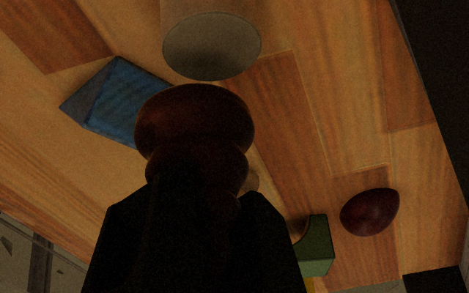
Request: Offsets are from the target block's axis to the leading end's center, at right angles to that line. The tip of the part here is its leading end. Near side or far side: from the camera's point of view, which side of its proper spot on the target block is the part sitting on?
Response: Far side

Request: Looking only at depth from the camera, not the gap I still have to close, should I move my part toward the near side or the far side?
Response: Toward the near side.

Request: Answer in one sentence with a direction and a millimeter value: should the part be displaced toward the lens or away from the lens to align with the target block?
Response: It should be displaced 10.4 mm toward the lens.

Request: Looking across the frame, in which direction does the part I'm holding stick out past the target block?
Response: To the left.
